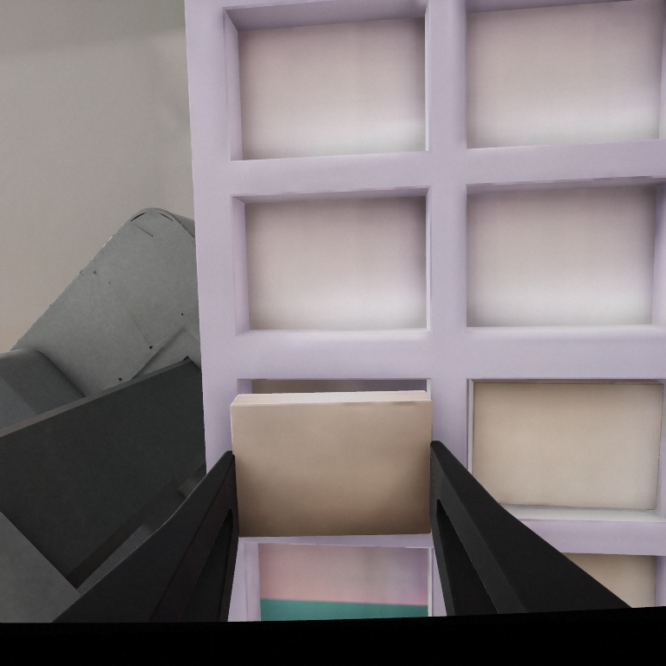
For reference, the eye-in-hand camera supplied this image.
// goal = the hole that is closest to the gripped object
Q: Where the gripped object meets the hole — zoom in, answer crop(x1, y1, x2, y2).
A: crop(130, 300, 470, 640)
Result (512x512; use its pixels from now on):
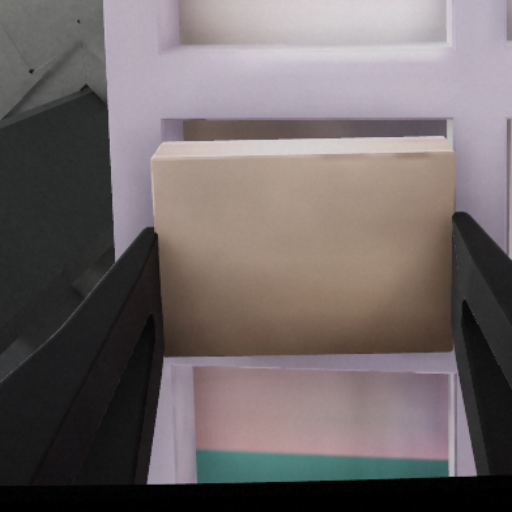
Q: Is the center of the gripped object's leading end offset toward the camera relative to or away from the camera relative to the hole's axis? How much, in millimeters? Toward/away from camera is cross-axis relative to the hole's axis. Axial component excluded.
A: 0 mm
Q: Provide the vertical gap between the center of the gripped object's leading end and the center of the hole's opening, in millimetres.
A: 5
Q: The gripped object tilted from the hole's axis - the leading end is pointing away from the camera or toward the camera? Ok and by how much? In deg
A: 2.3° toward
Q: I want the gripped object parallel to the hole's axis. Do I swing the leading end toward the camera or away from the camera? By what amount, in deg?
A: 2.3° away
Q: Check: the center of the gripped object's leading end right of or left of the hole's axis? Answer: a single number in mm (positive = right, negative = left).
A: 0
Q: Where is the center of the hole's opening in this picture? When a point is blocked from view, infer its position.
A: x=307, y=223
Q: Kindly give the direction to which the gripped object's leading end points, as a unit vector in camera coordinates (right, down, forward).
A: [0.01, -0.17, 0.99]
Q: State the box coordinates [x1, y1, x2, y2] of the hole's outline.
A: [162, 118, 455, 328]
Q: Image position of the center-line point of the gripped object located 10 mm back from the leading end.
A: x=305, y=258
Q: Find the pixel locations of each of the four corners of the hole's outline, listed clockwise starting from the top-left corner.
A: x=162, y=119, x=454, y=118, x=455, y=328, x=170, y=320
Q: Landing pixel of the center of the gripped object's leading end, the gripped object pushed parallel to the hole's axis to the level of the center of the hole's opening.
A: x=308, y=224
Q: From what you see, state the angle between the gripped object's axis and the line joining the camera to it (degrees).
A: 23.6
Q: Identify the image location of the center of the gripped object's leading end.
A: x=305, y=234
